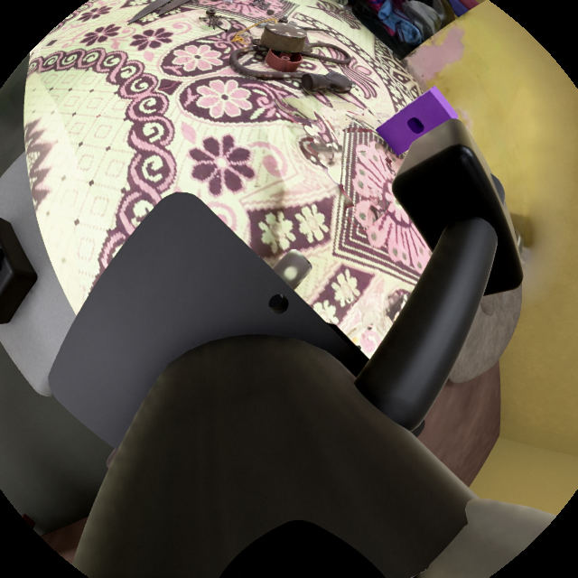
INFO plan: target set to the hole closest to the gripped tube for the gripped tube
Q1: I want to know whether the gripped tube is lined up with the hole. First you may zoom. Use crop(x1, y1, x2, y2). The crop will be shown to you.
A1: crop(290, 60, 520, 290)
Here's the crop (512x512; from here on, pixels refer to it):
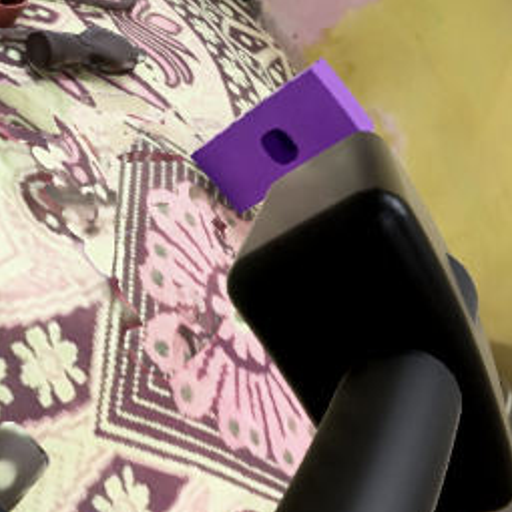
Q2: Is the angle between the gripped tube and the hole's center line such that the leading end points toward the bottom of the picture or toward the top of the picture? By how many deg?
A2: Can't tell exactly from this view: somewhere between 21 degrees up and 12 degrees down. A closer look or another angle would help.
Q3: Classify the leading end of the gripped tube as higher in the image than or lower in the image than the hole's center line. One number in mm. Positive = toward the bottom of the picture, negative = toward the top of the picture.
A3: 12.3
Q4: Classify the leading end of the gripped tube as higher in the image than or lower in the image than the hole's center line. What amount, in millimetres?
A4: 12.3 mm lower
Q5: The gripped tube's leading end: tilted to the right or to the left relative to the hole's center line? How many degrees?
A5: 6 degrees right
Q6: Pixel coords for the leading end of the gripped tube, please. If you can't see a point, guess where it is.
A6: (27, 441)
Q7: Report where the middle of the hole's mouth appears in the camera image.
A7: (279, 146)
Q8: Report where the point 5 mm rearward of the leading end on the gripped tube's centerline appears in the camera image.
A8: (16, 453)
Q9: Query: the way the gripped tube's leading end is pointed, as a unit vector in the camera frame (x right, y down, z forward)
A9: [0.66, -0.73, 0.16]
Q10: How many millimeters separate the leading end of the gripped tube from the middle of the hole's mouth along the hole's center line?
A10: Unclear from this far: about 204 to 237 mm. A closer look would help.
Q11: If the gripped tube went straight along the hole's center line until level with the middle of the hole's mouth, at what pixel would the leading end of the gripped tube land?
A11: (259, 157)
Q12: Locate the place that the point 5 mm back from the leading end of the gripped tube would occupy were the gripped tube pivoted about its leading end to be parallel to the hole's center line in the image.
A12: (17, 453)
